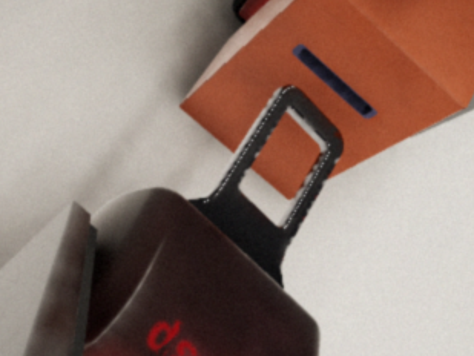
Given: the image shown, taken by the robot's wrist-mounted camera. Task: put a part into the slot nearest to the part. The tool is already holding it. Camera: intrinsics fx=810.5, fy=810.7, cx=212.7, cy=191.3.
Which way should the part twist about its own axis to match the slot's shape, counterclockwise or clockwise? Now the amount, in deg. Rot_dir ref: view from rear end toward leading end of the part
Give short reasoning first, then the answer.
Across its leading end, its midline runs from (288, 81) to (343, 138)
Matched to the slot, that would run from (284, 83) to (347, 136)
So it's rolled about 9° clockwise
Answer: 9° counterclockwise
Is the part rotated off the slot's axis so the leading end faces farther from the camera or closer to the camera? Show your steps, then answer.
Leading end at (316, 110)
50 mm back along its center line: (201, 297)
If it were straight, that would be at (203, 292)
The difference has a component of 5.7 px farther from the camera
At about 2.12 px/mm, that's 5.7 / 2.12 = 2.7 mm
Its rear end leans asin(2.7 / 50) = 3° that way, so its leading end points closer to the camera
Answer: Closer
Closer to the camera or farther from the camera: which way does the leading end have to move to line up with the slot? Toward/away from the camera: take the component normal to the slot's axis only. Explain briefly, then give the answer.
Leading end at (316, 110), slot at (334, 82)
Gap along the axis ≈ 12.5 mm
Pushed straight in, it lands at (340, 72)
Its miss has a component of 11.2 px closer to the camera
Scale that way ≈ 2.97 px/mm
Offset = 11.2 / 2.97 = 3.8 mm
Answer: Farther
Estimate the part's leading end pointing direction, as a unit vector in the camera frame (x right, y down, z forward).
[0.49, -0.75, 0.45]
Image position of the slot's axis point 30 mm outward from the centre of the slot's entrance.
(276, 176)
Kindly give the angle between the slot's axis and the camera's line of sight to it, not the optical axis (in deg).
49
